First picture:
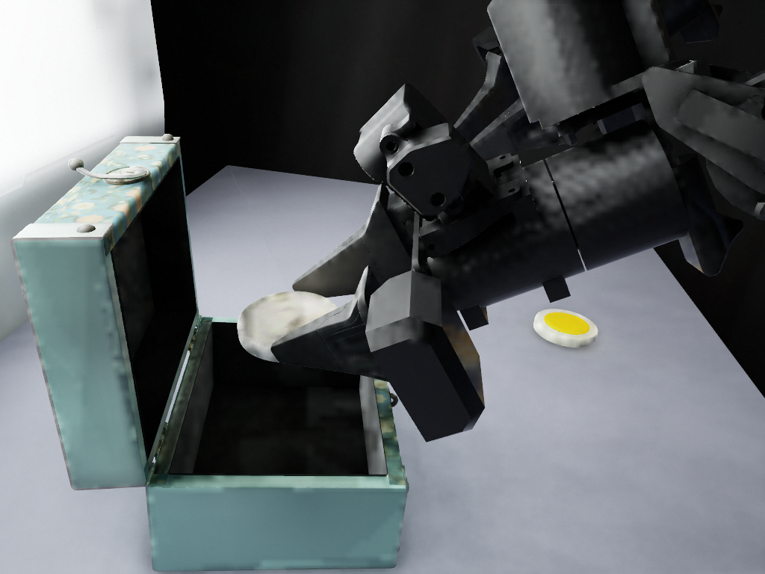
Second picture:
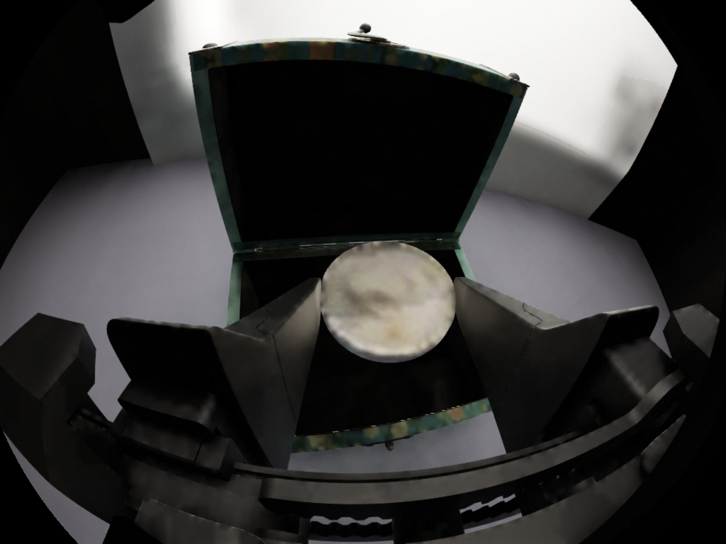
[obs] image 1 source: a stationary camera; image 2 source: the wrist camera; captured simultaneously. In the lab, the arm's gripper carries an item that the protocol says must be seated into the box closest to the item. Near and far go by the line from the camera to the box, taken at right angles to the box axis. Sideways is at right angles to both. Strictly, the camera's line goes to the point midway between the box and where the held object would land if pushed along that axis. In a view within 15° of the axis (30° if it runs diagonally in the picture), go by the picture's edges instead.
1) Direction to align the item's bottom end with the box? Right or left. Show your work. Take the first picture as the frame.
Bottom at (290, 331), box at (286, 386)
Gap along the axis ≈ 36.1 mm
Pushed straight in, it lands at (288, 385)
Its miss has a component of 2.1 px right
Scale that way ≈ 1.74 px/mm
Offset = 2.1 / 1.74 = 1.2 mm
So: left
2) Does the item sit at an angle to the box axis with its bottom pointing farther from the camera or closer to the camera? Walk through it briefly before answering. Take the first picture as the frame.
Bottom at (290, 331)
10 mm back along its center line: (289, 316)
If it were straight, that would be at (291, 315)
The difference has a component of 0.8 px closer to the camera
At about 0.89 px/mm, that's 0.8 / 0.89 = 0.9 mm
Its rear end leans asin(0.9 / 10) = 5° that way, so its bottom points farther from the camera
So: farther
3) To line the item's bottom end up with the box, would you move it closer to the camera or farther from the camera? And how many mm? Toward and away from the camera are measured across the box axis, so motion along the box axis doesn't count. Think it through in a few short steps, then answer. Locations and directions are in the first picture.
The first picture: bottom at (290, 331), box at (286, 386)
The second picture: bottom at (387, 301), box at (370, 329)
Let g be the gap along the axis, d the offset away from the first picture's camera, and s the offset to the right in the first picture
s ≈ 1.2 mm
In the first picture it looks 30.3 mm out along the axis: 0.82 g + 0.58 d = 30.3
In the second picture it looks 1.9 mm across the axis (right is positive): 0.84 d + 0.54 s = 1.9
Solving: g = 35.9 mm, d = 1.5 mm
So: 1.5 mm closer
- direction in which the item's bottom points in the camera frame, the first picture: [0.00, 0.85, 0.53]
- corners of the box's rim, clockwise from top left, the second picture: (243, 261), (453, 249), (504, 391), (243, 438)
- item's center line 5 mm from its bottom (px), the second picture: (388, 294)
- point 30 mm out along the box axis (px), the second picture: (380, 305)
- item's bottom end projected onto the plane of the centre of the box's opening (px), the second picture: (373, 331)
